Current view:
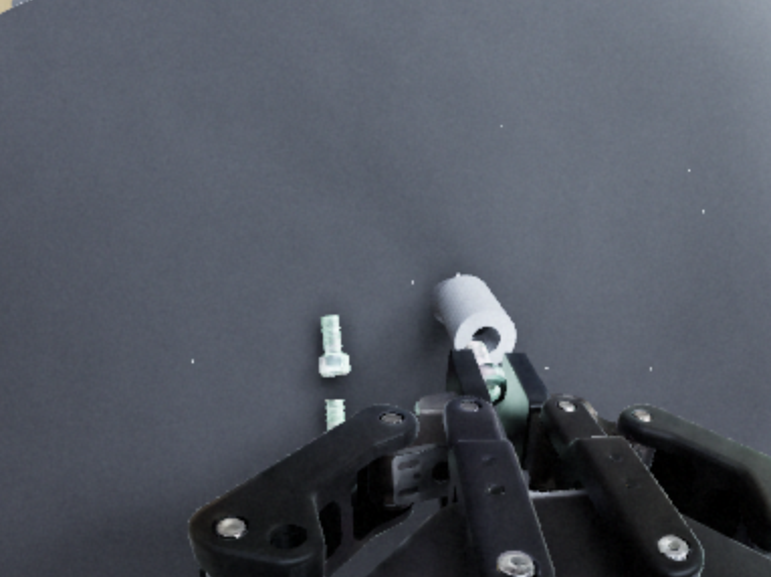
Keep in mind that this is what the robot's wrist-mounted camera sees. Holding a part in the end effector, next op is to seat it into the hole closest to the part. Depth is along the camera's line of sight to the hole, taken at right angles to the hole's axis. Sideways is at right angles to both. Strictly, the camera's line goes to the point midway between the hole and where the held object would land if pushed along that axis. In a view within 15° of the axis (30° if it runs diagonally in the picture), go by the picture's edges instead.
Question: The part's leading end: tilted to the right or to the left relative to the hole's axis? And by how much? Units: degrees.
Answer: 4° right

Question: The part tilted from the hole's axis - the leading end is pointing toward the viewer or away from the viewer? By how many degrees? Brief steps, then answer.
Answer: Leading end at x=474, y=350
20 mm back along its center line: x=487, y=385
If it were straight, that would be at x=489, y=379
The difference has a component of 4.2 px away from the viewer
At about 2.68 px/mm, that's 4.2 / 2.68 = 1.6 mm
Its back end leans asin(1.6 / 20) = 5° that way, so its leading end points toward the viewer
=> 5° toward

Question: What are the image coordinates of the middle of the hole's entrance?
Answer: x=485, y=340

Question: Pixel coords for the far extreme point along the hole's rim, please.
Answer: x=491, y=351

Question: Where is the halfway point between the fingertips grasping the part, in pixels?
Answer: x=483, y=379

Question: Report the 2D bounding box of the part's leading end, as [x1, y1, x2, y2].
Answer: [464, 340, 485, 359]

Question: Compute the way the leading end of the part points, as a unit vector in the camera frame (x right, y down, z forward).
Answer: [-0.08, -0.49, 0.87]

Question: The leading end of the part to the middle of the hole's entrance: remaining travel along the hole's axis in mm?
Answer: 3.3 mm

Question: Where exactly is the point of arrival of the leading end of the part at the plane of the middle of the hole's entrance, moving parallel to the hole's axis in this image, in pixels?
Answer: x=472, y=345
